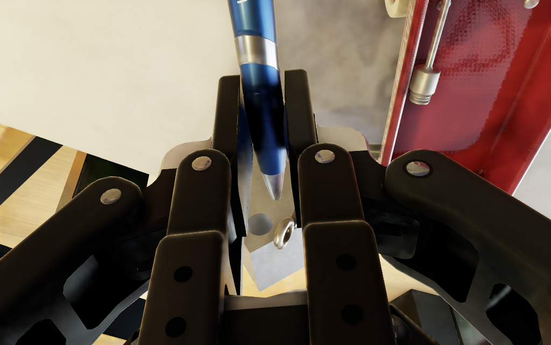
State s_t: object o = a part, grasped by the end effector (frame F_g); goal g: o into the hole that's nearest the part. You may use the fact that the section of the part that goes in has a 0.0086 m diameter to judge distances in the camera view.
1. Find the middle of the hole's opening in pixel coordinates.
(259, 224)

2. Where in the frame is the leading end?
(276, 198)

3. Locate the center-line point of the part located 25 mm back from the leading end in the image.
(269, 142)

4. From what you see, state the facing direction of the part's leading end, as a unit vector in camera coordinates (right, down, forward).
[0.09, 0.72, 0.69]

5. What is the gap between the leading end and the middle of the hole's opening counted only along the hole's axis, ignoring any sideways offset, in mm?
20.1

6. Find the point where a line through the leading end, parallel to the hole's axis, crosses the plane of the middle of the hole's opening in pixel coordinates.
(281, 230)

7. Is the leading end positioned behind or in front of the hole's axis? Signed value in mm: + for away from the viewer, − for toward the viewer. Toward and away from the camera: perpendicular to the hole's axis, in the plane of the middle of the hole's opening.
-4.5

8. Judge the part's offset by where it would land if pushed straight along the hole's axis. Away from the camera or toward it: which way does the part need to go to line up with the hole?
away

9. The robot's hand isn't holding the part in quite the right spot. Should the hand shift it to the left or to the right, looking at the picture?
It should shift it to the left.

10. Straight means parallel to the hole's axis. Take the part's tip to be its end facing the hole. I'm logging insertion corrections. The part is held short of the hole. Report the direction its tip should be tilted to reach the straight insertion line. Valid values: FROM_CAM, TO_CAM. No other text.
FROM_CAM

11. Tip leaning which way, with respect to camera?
Toward the camera.
